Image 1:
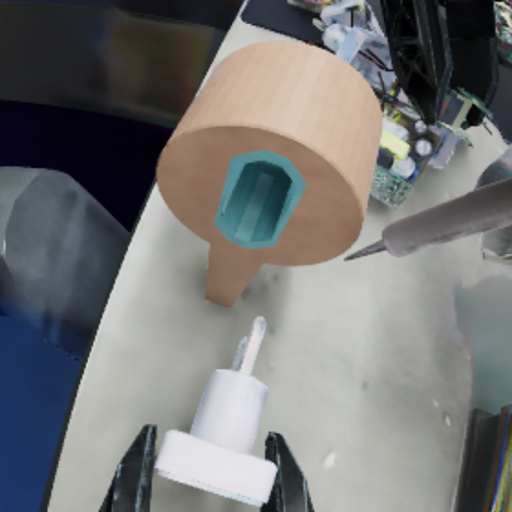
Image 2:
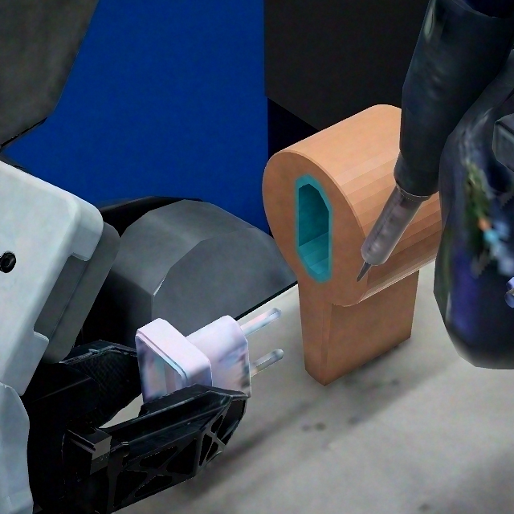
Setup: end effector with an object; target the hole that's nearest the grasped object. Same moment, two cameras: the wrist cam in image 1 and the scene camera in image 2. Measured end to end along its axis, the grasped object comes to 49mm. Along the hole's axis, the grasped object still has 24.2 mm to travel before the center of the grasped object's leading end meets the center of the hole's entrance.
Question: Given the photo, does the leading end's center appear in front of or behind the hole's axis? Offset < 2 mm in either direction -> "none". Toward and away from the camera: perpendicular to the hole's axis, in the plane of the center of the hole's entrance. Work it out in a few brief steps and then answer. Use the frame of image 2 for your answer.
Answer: Image 2: leading end at (280, 331), hole at (313, 229)
Image 1: leading end at (253, 328), hole at (255, 206)
Let g be the gap along the axis, d the offset away from image 2's camera, and s the offset downward in image 2
s ≈ 25.1 mm
In image 2 it looks 25.2 mm out along the axis: 0.87 g + 0.49 d - 0.01 s = 25.2
In image 1 it looks 12.4 mm across the axis (right is positive): -0.68 d + 0.74 s = 12.4
Solving: g = 24.1 mm, d = 9.1 mm
Final answer: behind
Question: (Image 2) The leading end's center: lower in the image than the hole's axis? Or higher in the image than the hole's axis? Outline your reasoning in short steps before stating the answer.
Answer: Leading end at (280, 331), hole at (313, 229)
Gap along the axis ≈ 24.2 mm
Pushed straight in, it lands at (336, 301)
Its miss has a component of 74.3 px toward the bottom of the picture
Scale that way ≈ 2.96 px/mm
Offset = 74.3 / 2.96 = 25.1 mm
Final answer: lower
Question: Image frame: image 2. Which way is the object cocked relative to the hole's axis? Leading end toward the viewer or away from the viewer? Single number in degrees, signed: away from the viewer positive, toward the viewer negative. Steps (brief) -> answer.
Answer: If it were straight, the object would be seen about 63° from end-on
It's seen about 64° from end-on
Its back end leans 64 - 63 = 1° away from the viewer, so its leading end points toward the viewer
Final answer: -1
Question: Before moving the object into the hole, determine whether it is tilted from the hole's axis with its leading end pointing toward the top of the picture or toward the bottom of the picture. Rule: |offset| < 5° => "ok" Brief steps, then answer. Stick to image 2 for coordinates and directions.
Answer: Leading end at (280, 331)
30 mm back along its center line: (209, 373)
If it were straight, that would be at (208, 370)
The difference has a component of 2.2 px toward the bottom of the picture
At about 3.07 px/mm, that's 2.2 / 3.07 = 0.7 mm
Its back end leans asin(0.7 / 30) = 1° that way, so its leading end points toward the top of the picture
Final answer: ok
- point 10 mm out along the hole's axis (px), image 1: (244, 234)
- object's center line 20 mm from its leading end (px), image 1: (233, 391)
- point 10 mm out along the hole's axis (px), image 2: (290, 241)
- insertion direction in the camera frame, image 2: [0.79, -0.41, 0.46]
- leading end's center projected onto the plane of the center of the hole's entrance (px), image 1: (275, 262)
